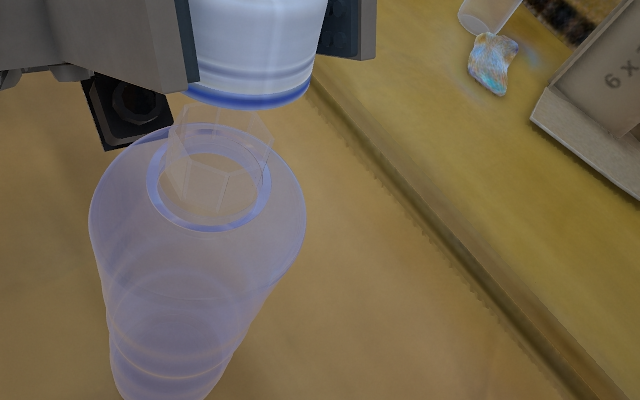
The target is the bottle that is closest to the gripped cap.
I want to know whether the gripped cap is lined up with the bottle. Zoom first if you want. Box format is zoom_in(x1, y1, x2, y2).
zoom_in(60, 0, 400, 340)
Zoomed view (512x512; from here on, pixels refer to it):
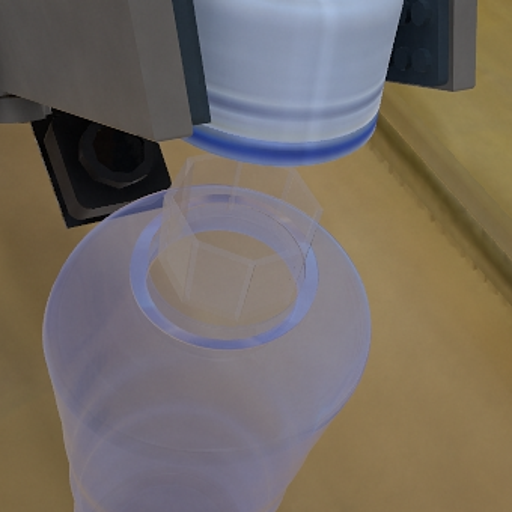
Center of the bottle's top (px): [248, 203]
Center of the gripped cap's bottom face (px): [263, 98]
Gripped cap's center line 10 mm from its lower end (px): [269, 33]
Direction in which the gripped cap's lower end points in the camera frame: [-0.23, 0.68, 0.69]
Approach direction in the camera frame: [-0.33, 0.55, 0.77]
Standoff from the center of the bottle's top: 0.0261 m
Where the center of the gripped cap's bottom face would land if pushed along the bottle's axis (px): [236, 215]
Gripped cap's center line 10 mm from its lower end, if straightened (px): [276, 40]
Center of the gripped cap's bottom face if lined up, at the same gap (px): [276, 87]
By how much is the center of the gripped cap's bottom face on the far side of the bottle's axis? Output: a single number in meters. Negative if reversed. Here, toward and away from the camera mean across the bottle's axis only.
-0.0034
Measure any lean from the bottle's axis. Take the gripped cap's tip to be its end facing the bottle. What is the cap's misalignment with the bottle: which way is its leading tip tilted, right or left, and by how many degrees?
Right, 6 degrees
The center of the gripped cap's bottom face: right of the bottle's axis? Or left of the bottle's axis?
Left
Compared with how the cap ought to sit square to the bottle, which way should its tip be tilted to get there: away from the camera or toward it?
Away from the camera
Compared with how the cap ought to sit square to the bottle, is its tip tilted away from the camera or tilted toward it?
Toward it
